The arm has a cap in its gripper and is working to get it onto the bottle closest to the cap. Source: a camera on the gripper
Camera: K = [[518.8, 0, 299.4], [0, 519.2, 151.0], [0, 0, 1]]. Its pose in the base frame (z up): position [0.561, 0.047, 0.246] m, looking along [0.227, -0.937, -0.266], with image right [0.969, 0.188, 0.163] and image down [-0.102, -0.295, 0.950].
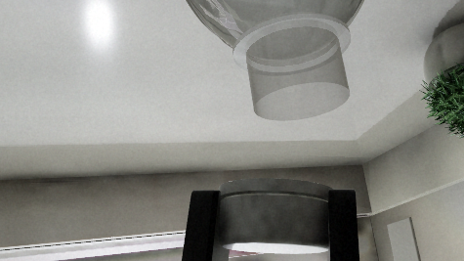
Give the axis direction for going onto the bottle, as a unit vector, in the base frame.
[0.00, 0.00, -1.00]

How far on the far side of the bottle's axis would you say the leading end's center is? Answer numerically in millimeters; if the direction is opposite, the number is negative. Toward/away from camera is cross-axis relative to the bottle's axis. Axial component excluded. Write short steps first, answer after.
Leading end at x=277, y=190, bottle at x=292, y=51
Gap along the axis ≈ 35.8 mm
Pushed straight on, it lands at x=258, y=66
Its miss has a component of 8.9 px farther from the camera
Scale that way ≈ 1.62 px/mm
Offset = 8.9 / 1.62 = 5.5 mm
=> 5.5

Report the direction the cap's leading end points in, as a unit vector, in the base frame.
[0.19, 0.04, -0.98]

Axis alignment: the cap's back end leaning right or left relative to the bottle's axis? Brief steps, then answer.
Leading end at x=277, y=190
10 mm back along its center line: x=275, y=229
If it were straight, that would be at x=283, y=228
The difference has a component of 7.6 px left
At about 3.93 px/mm, that's 7.6 / 3.93 = 1.9 mm
Its back end leans asin(1.9 / 10) = 11° that way, so its leading end points right
=> left

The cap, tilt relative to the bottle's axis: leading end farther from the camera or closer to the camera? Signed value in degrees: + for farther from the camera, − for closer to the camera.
0

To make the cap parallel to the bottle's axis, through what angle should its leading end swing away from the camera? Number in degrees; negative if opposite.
0

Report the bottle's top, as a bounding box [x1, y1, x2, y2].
[233, 19, 351, 77]

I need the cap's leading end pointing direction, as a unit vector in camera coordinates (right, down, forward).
[0.03, -0.96, 0.27]

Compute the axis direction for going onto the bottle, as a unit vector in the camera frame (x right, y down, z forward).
[-0.16, -0.95, 0.27]
